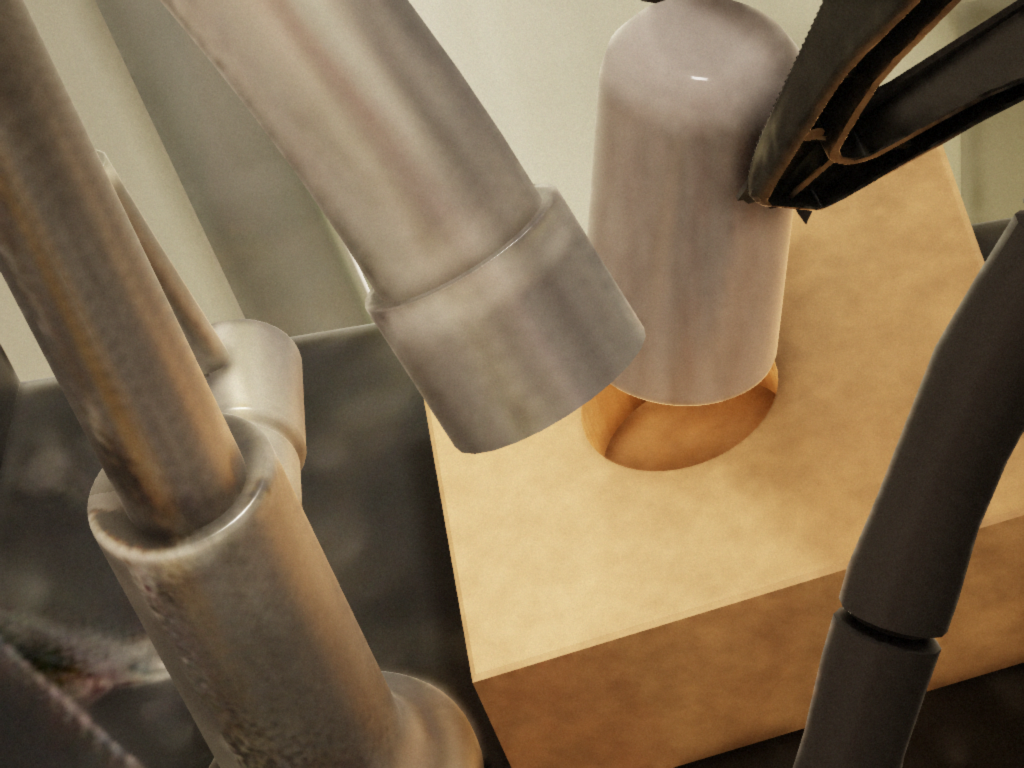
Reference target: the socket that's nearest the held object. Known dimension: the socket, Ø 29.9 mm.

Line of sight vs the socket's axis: 46.9°
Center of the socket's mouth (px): [678, 395]
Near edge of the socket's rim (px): [703, 462]
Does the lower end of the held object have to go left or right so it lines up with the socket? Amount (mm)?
2 mm left
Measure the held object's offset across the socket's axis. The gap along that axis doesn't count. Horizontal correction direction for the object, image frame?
left
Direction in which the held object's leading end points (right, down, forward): [-0.05, 0.79, 0.62]
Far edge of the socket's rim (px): [655, 331]
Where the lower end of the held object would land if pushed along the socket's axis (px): [691, 389]
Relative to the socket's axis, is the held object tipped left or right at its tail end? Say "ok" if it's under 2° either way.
Right
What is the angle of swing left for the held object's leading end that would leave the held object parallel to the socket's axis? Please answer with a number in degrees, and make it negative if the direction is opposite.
-19.9
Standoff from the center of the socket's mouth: 8 mm
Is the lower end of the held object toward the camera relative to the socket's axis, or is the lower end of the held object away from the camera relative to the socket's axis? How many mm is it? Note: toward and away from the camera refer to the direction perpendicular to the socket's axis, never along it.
0 mm
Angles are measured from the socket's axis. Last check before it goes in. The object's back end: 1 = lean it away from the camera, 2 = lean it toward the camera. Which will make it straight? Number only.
2
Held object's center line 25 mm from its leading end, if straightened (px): [632, 227]
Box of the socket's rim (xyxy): [581, 323, 778, 471]
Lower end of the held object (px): [677, 350]
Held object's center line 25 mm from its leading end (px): [690, 210]
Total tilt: 20.1°
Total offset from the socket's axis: 2 mm
